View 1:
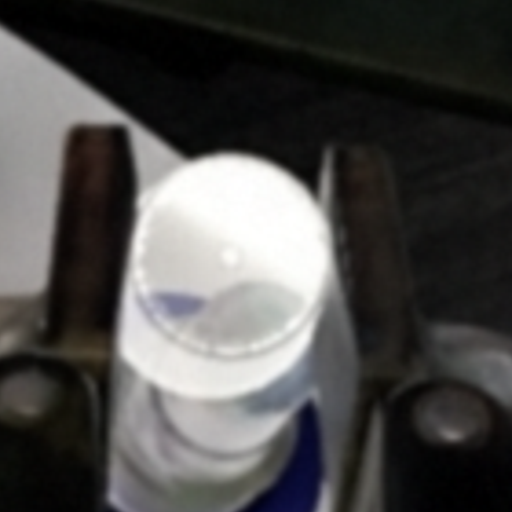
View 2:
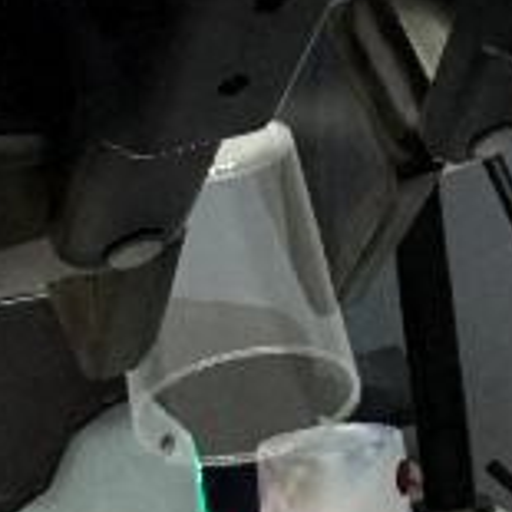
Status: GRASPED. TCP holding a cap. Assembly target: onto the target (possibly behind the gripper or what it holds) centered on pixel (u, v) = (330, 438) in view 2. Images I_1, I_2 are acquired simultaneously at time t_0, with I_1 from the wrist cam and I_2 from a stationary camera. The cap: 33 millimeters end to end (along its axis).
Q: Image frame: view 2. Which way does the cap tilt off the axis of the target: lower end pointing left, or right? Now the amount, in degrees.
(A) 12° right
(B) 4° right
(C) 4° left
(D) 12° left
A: B
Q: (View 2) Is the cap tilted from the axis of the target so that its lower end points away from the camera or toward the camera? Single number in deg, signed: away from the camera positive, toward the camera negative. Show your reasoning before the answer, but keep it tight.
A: If it were straight, the cap would be seen about 80° from end-on
It's seen about 63° from end-on
Its tail end leans 80 - 63 = 17° toward the camera, so its lower end points away from the camera
Answer: 17
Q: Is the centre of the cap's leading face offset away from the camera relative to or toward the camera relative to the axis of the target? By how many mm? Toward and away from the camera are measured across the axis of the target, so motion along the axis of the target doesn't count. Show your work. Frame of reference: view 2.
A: View 2: lower end at (247, 404), target at (330, 438)
View 1: lower end at (211, 283), target at (262, 345)
Let g be the gap along the axis, d the offset away from view 2's camera, and s the offset to the right in view 2
s ≈ -9.3 mm
In view 2 it looks 5.0 mm out along the axis: 0.98 g + 0.2 d + 0.01 s = 5.0
In view 1 it looks 1.2 mm out along the axis: 0.4 g + 0.86 d + 0.31 s = 1.2
Solving: g = 4.7 mm, d = 2.6 mm
Answer: Away, 2.6 mm
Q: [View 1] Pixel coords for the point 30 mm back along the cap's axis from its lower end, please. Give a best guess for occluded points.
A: (228, 258)
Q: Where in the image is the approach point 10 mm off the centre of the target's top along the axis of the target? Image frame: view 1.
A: (286, 320)
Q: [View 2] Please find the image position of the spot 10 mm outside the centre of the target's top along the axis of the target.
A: (322, 354)
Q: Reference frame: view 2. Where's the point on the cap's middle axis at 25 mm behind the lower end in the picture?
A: (210, 210)
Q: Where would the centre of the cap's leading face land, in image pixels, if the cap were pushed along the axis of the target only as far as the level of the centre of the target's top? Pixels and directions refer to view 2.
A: (251, 443)
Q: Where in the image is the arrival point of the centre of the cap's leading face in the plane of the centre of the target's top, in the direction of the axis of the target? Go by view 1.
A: (202, 296)
